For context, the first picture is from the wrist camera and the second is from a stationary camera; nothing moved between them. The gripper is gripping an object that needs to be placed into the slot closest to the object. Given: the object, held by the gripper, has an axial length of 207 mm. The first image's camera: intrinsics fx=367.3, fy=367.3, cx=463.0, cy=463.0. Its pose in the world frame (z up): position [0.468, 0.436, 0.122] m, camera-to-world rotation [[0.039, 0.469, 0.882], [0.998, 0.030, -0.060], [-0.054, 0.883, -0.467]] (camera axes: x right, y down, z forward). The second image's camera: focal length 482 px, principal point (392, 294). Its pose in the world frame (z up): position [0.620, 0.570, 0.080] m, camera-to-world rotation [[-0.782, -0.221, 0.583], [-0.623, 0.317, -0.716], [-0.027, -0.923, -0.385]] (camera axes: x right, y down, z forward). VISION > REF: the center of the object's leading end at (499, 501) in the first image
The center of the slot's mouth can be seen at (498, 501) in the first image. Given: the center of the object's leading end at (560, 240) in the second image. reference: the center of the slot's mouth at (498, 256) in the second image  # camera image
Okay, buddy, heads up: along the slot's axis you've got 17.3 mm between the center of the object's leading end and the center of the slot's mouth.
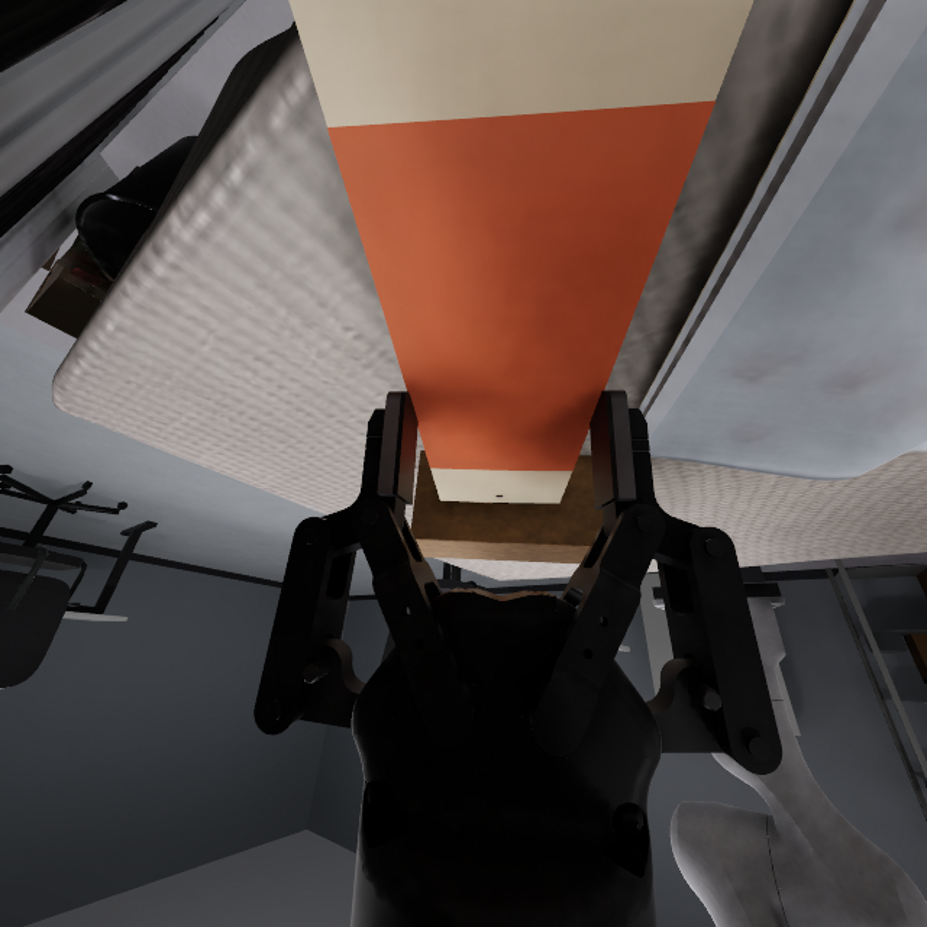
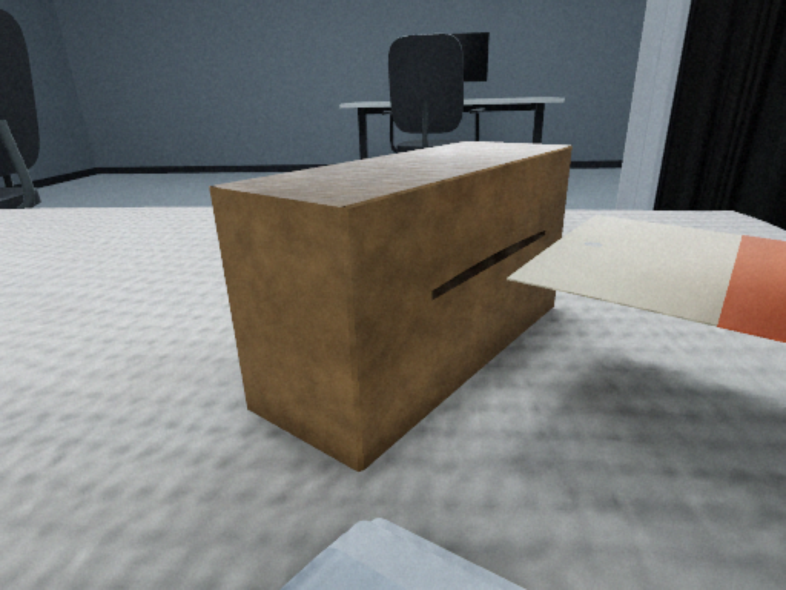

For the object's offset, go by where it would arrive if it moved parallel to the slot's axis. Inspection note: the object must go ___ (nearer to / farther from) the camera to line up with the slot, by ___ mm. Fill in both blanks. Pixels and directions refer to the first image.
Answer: Farther from, 8 mm
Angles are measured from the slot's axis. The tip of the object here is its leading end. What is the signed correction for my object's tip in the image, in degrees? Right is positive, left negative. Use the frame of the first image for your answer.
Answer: -2°
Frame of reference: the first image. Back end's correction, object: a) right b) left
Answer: a
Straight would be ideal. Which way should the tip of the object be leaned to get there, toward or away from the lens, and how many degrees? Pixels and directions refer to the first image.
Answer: Away from the lens, 2°
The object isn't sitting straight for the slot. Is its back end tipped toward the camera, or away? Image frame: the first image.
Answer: Away
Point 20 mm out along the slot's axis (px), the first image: (500, 487)
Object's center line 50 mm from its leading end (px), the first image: (500, 456)
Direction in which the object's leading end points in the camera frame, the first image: [0.07, 0.50, 0.86]
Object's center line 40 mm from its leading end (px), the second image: (737, 272)
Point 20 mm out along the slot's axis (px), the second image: (566, 269)
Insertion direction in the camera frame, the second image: [-0.78, -0.22, 0.58]
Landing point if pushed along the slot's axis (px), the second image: (501, 231)
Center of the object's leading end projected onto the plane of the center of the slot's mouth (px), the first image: (497, 512)
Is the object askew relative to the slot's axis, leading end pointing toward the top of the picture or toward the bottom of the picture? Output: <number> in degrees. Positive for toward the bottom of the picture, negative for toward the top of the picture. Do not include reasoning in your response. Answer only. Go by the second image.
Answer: -1
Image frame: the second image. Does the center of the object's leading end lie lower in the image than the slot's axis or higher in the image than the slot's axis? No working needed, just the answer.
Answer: Higher
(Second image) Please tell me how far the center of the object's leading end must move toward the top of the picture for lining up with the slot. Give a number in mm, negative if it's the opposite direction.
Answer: -7
